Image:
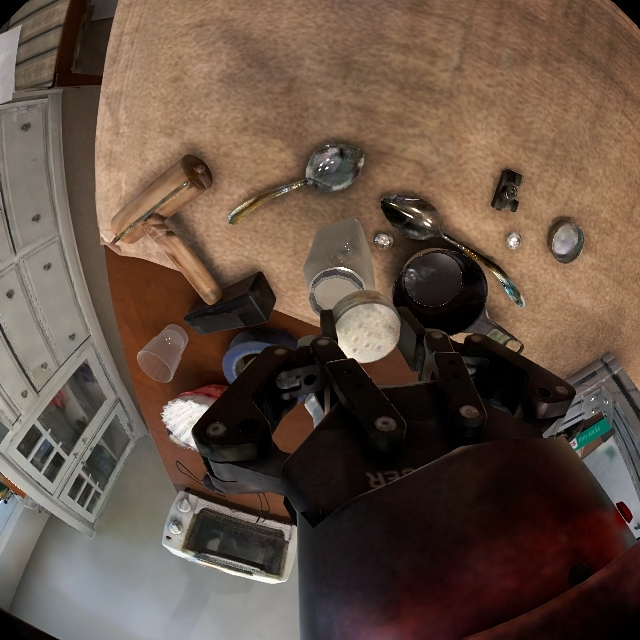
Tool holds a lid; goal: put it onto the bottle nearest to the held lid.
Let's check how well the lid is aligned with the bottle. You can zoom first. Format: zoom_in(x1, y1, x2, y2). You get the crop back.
zoom_in(260, 190, 450, 380)
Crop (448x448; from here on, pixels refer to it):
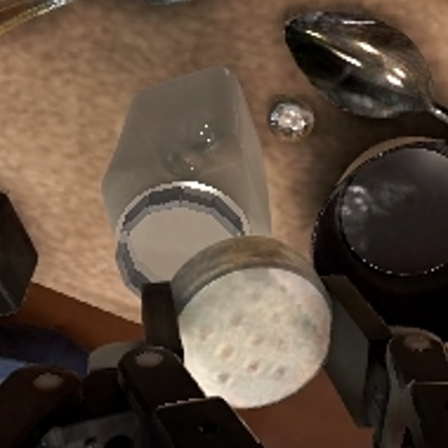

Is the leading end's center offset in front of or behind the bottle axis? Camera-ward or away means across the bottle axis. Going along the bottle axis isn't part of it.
Behind

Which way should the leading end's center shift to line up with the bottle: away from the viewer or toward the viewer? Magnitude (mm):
Toward, 3.9 mm

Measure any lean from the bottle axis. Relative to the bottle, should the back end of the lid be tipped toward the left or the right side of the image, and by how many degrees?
Toward the left side, 10 degrees

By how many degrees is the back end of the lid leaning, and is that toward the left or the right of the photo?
10°, toward the right.

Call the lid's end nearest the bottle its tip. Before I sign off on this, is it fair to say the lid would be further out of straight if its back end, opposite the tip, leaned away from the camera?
No

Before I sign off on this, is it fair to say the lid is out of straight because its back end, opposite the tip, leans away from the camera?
No
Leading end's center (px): (242, 307)
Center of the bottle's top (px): (181, 260)
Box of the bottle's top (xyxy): [115, 200, 246, 313]
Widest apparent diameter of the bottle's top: 132 px
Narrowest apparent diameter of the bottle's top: 112 px
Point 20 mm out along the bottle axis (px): (175, 302)
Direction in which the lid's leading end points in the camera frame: [-0.06, -0.50, 0.86]
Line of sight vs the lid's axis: 32°
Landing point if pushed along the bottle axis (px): (242, 276)
